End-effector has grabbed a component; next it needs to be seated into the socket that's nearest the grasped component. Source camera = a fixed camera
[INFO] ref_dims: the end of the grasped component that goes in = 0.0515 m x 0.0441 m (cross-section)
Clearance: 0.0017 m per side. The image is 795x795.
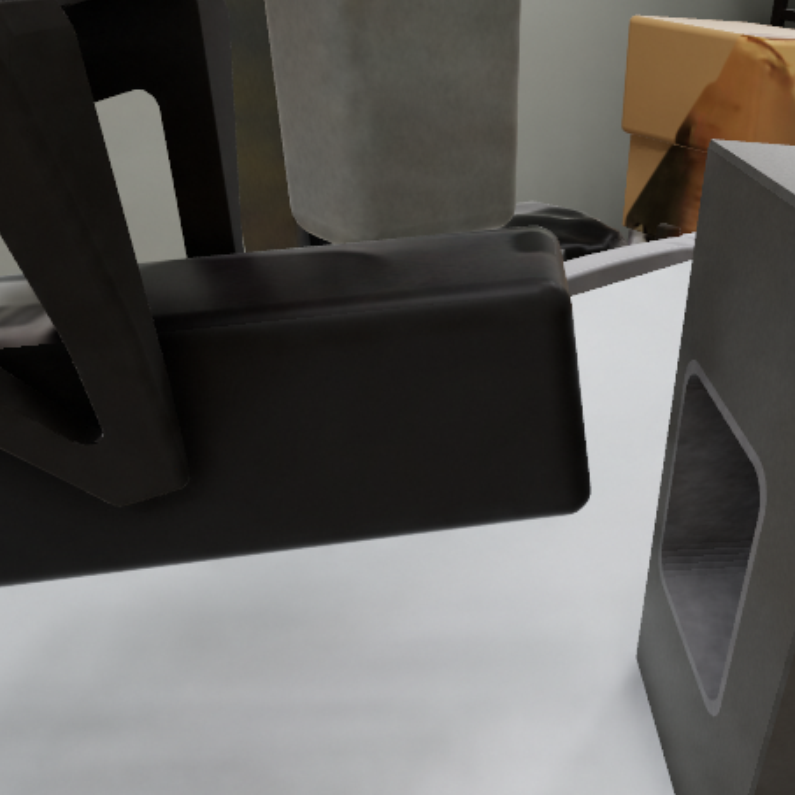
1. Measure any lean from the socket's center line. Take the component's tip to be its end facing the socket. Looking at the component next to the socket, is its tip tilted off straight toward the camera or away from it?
Its tip is tilted off toward the camera.

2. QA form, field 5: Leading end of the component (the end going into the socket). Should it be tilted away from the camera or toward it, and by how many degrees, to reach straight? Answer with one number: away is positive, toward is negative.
8°

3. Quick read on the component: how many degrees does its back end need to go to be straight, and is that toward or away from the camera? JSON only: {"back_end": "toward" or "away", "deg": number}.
{"back_end": "toward", "deg": 8}

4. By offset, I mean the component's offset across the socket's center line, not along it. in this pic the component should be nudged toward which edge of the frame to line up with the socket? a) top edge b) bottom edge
b

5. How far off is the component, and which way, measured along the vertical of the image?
35.6 mm toward the top

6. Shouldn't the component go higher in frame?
No

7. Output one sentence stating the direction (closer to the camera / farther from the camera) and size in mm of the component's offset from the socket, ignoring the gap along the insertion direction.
The component is 12.6 mm farther from the camera.

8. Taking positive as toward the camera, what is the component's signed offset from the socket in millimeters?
-12.6 mm

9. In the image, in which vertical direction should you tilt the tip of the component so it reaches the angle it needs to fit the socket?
Down

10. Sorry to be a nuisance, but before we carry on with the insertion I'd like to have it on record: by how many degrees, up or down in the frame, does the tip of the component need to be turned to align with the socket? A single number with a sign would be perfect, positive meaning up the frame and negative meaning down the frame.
-6°

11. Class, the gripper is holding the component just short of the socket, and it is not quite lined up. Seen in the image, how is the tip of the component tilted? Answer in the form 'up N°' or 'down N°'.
up 6°
